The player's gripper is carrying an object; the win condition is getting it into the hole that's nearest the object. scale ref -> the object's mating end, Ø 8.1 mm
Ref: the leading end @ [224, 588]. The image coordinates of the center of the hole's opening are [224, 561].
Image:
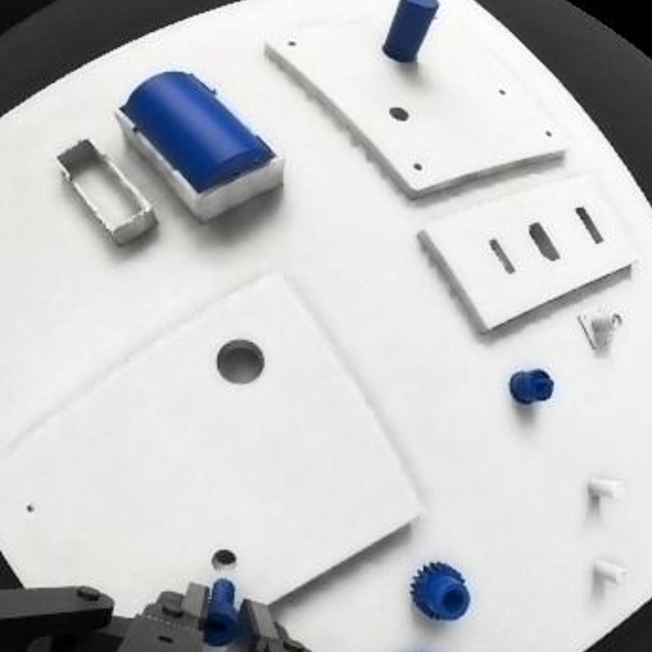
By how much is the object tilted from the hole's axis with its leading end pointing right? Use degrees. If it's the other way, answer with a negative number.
1
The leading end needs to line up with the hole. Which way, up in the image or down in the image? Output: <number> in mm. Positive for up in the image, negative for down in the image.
8
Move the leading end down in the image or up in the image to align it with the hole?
up
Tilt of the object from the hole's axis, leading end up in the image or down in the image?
up
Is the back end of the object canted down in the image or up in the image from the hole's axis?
down
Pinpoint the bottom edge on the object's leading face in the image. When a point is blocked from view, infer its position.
[224, 598]
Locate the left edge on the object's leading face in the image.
[212, 588]
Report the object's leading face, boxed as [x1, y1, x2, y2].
[212, 578, 235, 598]
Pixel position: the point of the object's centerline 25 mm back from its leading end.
[217, 625]
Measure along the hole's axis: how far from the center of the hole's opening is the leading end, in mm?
Can't tell exactly from nearly end-on: about 3 to 21 mm. A side view would help.
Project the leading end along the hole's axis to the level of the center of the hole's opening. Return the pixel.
[225, 581]
